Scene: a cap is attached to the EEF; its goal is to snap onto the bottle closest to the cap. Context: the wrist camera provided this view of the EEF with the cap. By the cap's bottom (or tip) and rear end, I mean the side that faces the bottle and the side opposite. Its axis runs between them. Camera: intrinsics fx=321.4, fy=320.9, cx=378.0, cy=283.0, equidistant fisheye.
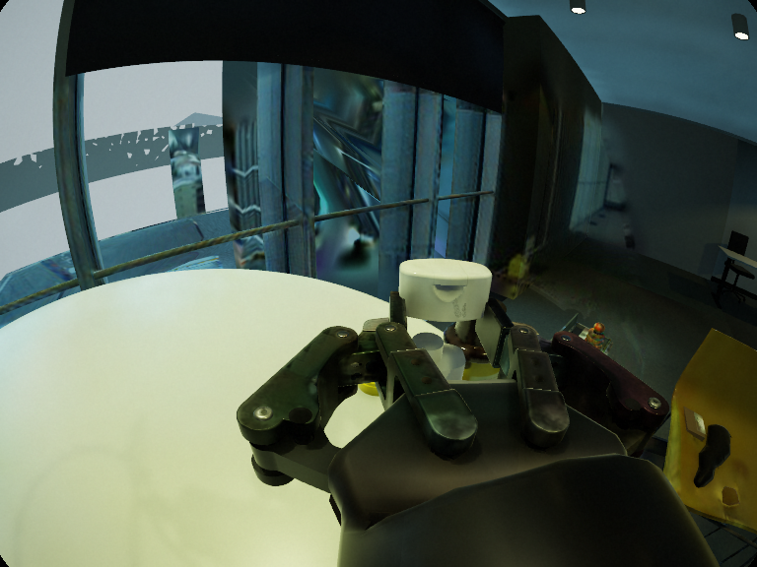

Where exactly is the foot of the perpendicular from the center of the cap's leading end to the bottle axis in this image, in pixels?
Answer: [431, 307]

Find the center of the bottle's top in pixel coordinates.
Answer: [427, 340]

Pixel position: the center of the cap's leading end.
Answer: [442, 308]

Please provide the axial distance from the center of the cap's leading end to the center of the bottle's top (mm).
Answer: 21

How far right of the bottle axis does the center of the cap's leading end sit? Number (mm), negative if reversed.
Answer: 6

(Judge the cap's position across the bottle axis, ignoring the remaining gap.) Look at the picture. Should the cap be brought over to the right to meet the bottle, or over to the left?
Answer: left

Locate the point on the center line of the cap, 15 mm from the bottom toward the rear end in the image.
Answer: [444, 282]

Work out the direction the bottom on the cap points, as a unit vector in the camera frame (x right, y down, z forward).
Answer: [-0.02, 0.93, 0.36]

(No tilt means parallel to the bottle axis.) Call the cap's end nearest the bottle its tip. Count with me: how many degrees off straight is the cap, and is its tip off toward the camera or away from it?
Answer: 4 degrees, toward the camera.

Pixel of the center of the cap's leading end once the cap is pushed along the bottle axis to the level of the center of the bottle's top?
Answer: [437, 341]
